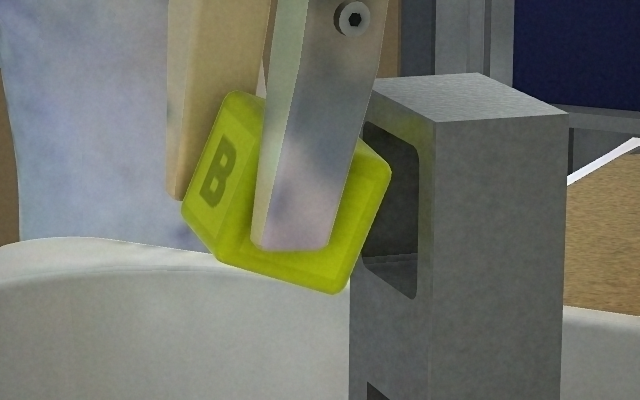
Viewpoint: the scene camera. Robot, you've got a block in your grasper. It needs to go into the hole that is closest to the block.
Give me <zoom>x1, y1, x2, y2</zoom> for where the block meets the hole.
<zoom>150, 10, 480, 340</zoom>
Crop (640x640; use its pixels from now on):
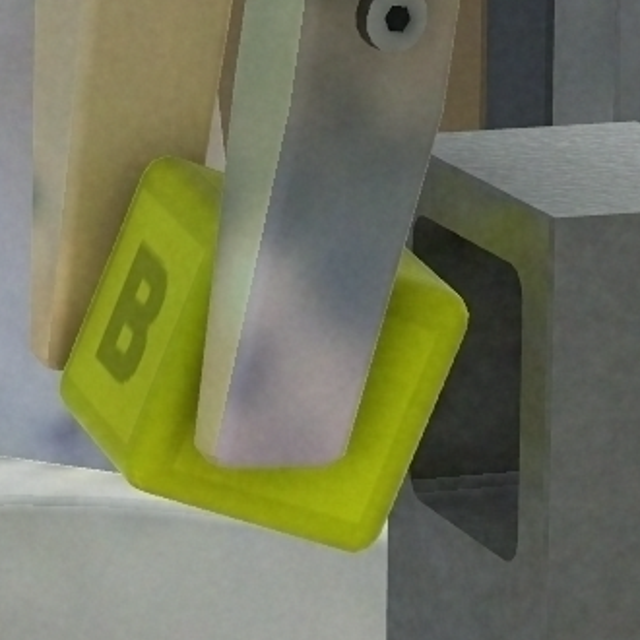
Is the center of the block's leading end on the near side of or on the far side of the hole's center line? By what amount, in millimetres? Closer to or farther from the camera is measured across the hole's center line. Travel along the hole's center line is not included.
0.0 mm
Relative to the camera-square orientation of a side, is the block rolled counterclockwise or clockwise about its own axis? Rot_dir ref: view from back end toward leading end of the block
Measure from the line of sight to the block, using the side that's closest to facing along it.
clockwise
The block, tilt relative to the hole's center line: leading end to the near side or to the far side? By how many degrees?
7° to the far side
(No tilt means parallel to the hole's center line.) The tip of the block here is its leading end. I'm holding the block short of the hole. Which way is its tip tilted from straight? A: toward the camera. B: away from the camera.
B
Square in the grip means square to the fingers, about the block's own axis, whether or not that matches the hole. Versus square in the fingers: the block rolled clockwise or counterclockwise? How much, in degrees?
6° clockwise
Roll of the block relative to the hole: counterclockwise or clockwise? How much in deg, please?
6° clockwise
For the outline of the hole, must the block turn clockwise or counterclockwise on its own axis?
counterclockwise
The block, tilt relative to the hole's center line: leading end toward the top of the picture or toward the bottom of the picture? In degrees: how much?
20° down
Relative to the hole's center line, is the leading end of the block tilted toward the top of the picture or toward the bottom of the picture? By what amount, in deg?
20° down
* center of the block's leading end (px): (383, 391)
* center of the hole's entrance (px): (464, 385)
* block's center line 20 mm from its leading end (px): (240, 346)
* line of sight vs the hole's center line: 69°
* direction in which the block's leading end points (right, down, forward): [0.87, 0.27, 0.42]
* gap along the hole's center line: 10.6 mm
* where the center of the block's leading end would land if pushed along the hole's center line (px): (463, 384)
